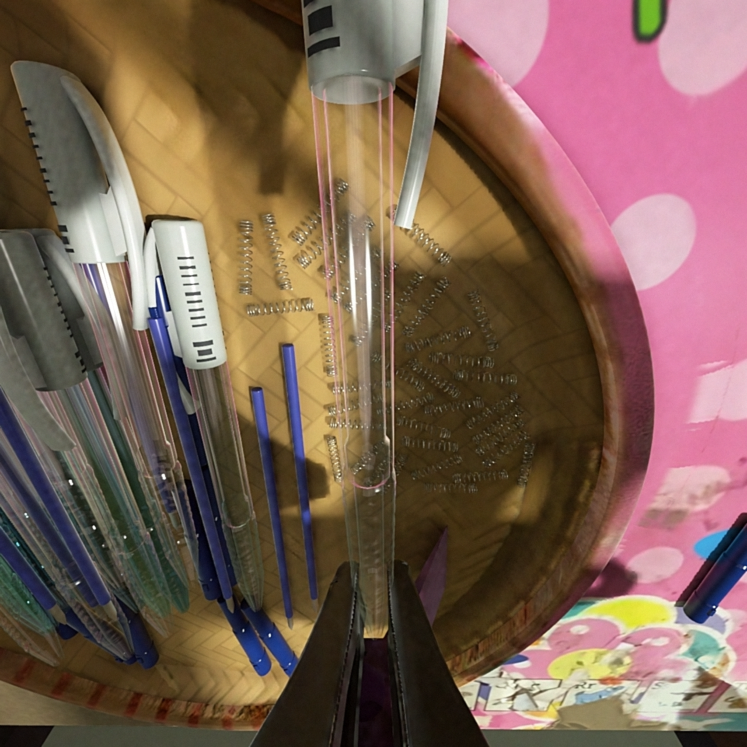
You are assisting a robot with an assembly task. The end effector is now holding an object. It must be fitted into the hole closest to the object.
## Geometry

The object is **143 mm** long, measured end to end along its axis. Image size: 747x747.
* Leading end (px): (374, 631)
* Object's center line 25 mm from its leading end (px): (372, 564)
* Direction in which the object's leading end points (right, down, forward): [0.02, 0.91, 0.41]
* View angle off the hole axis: 21.4°
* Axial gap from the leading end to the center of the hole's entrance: 7.0 mm
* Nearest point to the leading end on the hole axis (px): (360, 676)
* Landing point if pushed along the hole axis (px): (376, 646)
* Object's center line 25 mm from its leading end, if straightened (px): (366, 567)

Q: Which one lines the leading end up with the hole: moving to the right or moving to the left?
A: Left

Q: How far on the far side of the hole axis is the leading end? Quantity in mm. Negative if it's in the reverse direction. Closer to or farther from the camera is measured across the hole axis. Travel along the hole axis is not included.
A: 8.2

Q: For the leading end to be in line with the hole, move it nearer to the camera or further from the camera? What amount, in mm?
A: Nearer, 8.2 mm

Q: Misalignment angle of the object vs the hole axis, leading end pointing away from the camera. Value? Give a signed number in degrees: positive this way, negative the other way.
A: -0.9

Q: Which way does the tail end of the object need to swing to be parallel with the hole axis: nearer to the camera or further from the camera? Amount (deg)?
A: Nearer, 0.9°

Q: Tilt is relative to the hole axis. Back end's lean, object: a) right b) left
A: a

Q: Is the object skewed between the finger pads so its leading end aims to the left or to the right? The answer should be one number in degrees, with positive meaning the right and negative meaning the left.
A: -0.4
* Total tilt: 3.4°
